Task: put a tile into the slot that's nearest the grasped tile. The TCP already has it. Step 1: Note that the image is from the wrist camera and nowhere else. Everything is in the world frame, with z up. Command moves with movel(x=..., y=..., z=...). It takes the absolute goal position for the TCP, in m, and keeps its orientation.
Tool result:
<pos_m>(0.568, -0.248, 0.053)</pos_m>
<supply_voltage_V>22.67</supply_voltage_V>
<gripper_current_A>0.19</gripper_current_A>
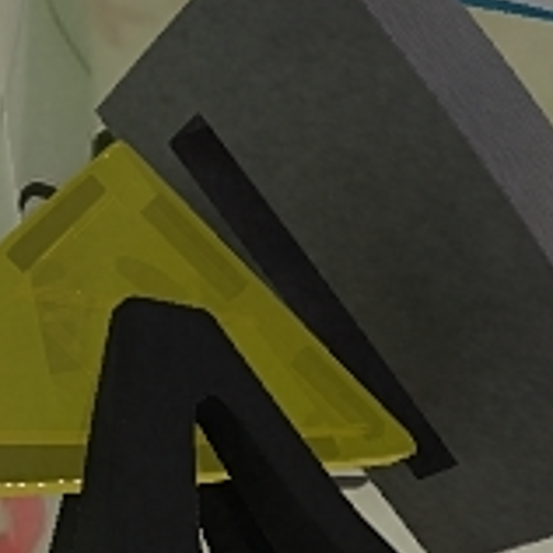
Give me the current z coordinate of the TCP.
0.053

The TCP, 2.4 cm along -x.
movel(x=0.544, y=-0.248, z=0.053)
